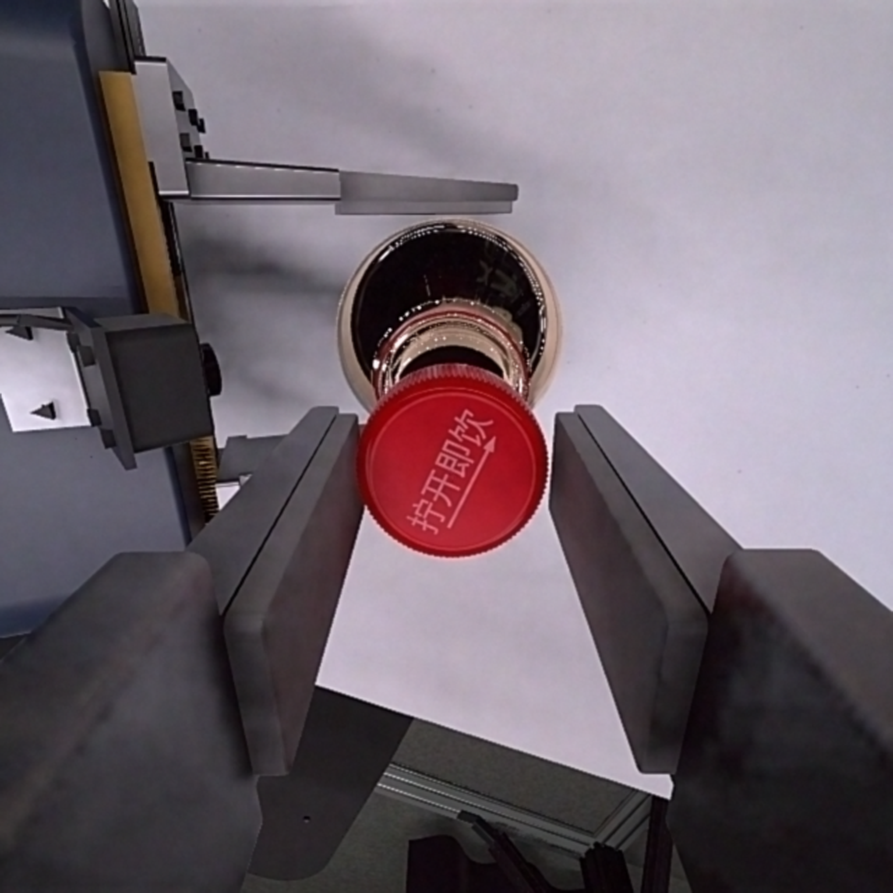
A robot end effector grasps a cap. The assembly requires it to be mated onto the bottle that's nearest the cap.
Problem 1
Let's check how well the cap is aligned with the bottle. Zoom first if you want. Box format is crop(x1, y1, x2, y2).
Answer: crop(300, 260, 590, 550)
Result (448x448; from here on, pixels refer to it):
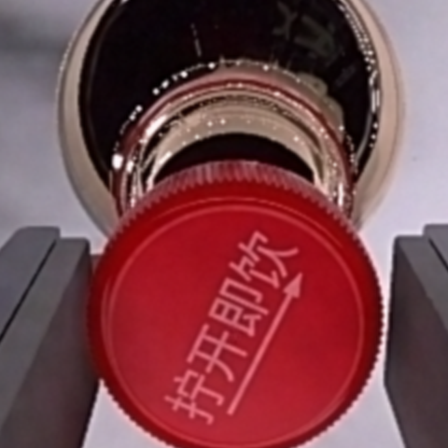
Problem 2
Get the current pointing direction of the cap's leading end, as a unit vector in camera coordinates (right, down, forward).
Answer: [0.00, -0.28, 0.96]
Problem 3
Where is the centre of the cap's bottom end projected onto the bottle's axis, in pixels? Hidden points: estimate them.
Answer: (236, 243)
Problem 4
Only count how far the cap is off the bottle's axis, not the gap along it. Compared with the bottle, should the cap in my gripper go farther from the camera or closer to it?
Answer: It should go closer to the camera.
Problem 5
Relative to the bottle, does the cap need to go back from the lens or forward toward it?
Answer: Forward toward the lens, 6.0 mm.
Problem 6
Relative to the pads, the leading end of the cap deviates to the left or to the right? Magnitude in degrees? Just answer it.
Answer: 0°
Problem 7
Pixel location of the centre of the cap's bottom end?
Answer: (234, 294)
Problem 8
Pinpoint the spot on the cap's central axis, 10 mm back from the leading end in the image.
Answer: (235, 323)
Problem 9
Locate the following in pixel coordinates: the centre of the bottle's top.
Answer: (235, 227)
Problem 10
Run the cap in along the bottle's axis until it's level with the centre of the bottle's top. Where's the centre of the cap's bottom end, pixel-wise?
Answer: (233, 276)
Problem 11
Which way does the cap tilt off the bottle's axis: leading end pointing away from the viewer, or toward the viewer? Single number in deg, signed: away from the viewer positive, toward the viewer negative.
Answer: 6
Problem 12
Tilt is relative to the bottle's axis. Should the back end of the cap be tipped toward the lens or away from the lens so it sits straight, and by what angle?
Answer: Away from the lens, 6°
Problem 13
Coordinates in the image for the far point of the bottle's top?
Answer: (238, 327)
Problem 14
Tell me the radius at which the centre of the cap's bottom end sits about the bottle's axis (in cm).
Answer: 0.60 cm
